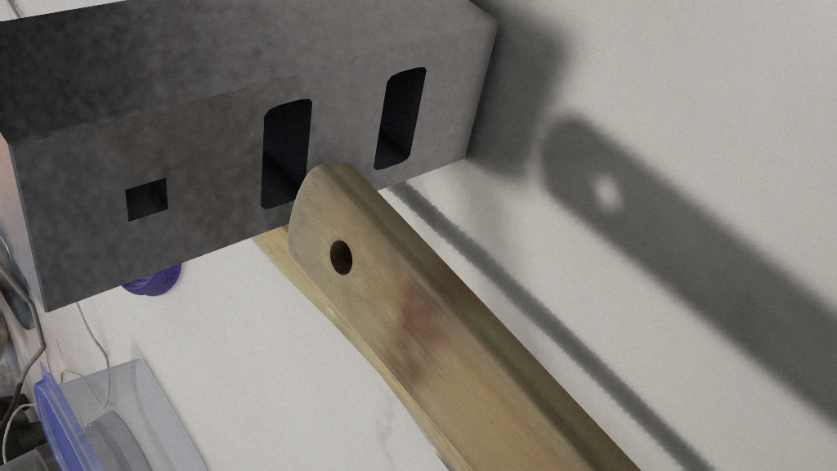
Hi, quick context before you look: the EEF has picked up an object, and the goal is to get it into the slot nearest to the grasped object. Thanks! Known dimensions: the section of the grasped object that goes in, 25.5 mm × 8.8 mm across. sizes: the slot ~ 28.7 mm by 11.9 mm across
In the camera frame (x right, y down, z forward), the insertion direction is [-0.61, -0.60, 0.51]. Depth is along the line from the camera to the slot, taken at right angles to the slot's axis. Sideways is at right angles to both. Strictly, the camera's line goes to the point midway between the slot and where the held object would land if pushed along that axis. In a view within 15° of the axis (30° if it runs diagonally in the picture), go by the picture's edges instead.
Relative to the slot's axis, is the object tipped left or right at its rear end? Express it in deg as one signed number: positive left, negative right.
0.7

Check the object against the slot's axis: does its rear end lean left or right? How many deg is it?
left, 0.7 degrees

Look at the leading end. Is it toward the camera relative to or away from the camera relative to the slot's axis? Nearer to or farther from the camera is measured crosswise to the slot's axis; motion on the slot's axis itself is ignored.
away

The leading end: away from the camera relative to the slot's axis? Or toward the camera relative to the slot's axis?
away

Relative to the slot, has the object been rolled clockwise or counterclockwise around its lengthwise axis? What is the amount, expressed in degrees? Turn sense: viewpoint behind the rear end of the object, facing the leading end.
clockwise, 12.6 degrees

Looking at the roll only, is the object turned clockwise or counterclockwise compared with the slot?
clockwise

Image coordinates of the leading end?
[307, 199]

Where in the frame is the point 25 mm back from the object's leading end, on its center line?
[373, 272]

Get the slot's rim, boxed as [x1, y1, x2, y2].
[260, 95, 313, 212]

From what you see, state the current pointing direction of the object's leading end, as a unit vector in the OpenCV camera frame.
[-0.61, -0.61, 0.51]

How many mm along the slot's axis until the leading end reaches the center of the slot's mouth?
11.5 mm

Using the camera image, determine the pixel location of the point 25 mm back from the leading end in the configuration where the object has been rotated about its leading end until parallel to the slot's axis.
[374, 271]

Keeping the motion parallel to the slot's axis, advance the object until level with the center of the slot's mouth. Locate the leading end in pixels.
[279, 169]
